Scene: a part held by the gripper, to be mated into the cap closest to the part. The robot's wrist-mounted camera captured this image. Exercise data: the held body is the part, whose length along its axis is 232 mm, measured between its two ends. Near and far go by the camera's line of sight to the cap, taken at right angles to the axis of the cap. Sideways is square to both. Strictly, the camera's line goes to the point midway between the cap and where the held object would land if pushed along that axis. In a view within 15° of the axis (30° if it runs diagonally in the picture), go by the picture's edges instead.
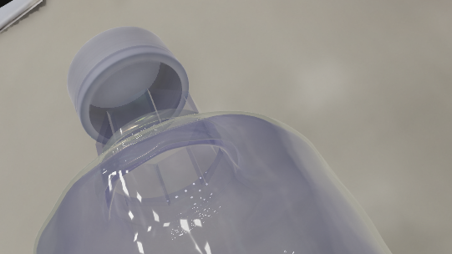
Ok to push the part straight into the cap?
No. Swing the part's rear end 8.6° right, pivoting on its leading end. Shift the part 1 mm right and 7 mm away from the camera. Then push it straight in.

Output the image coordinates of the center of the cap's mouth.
(136, 102)

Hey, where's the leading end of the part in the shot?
(151, 130)

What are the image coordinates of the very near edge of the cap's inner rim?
(116, 69)

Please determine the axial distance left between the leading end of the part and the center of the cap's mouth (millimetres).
18

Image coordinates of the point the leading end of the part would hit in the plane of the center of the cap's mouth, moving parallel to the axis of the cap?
(124, 85)
